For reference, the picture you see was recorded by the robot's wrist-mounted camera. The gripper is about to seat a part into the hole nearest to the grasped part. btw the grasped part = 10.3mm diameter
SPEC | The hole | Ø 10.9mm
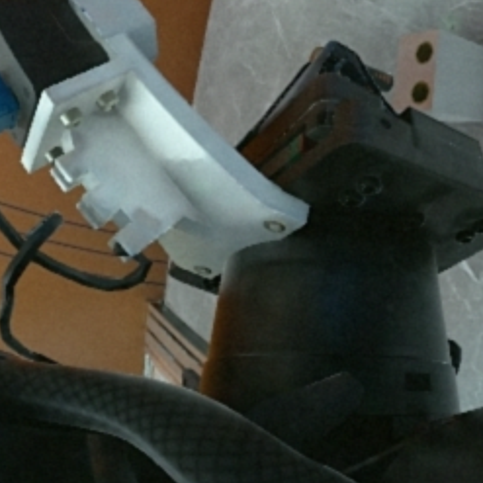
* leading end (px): (387, 83)
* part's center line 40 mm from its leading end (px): (321, 59)
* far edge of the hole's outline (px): (412, 90)
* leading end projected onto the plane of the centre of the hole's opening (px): (420, 91)

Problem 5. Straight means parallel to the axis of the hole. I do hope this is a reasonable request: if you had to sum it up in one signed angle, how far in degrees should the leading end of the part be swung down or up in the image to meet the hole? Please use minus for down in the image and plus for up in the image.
+3.1°

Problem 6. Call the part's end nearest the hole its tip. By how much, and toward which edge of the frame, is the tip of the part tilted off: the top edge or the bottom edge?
3.1° toward the bottom edge

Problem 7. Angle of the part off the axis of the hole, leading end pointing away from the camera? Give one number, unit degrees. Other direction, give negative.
-2.5
